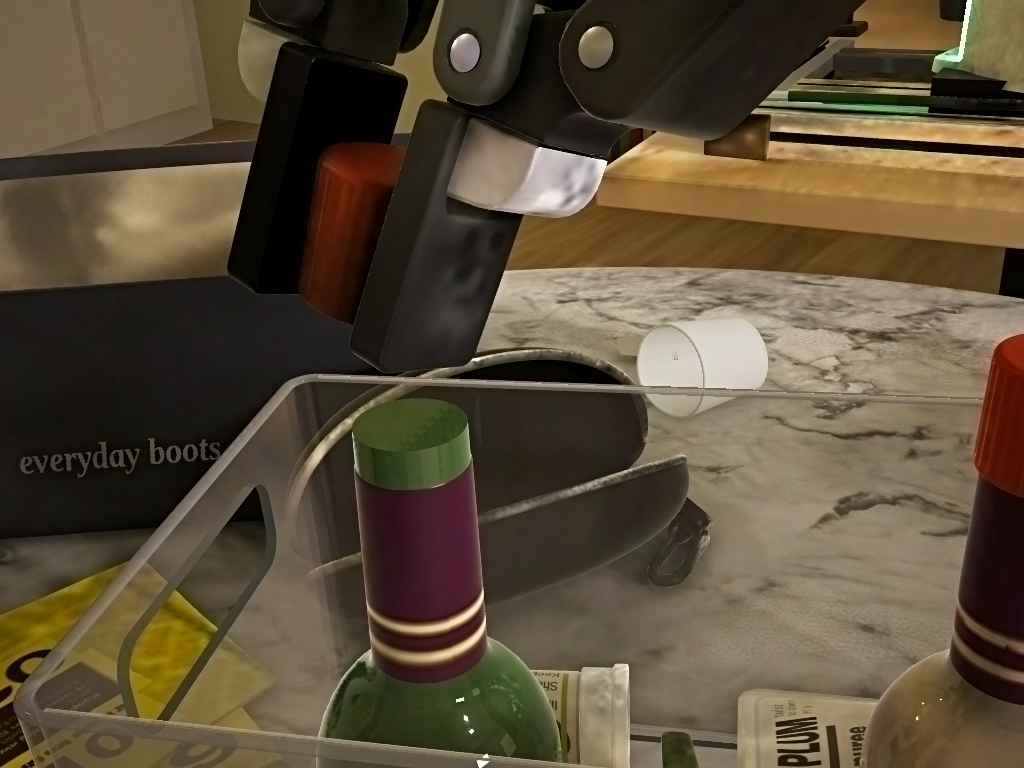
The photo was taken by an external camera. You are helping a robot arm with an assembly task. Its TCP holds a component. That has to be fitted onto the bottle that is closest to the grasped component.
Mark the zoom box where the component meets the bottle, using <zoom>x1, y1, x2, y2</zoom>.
<zoom>170, 160, 670, 660</zoom>
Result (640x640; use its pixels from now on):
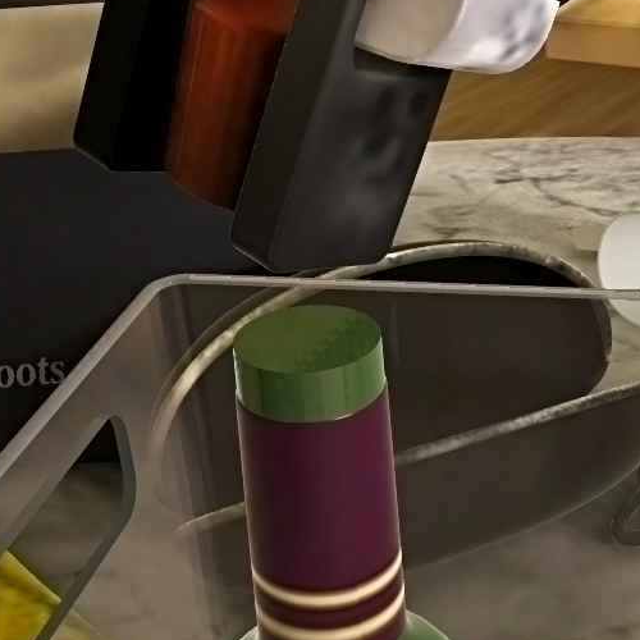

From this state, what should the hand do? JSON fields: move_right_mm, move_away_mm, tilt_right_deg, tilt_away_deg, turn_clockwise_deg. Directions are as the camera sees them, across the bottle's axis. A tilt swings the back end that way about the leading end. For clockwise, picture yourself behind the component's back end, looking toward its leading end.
{"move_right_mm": 3.9, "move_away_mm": 11.3, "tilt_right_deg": -15, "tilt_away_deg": 3, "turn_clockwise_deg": 0}
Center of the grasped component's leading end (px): (261, 178)
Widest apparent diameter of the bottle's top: 149 px
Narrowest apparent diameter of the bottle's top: 67 px
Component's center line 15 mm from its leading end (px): (283, 62)
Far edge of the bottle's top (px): (303, 304)
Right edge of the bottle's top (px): (381, 329)
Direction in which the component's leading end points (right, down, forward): [-0.22, 0.88, 0.43]
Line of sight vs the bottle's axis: 63°
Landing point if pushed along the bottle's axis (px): (282, 378)
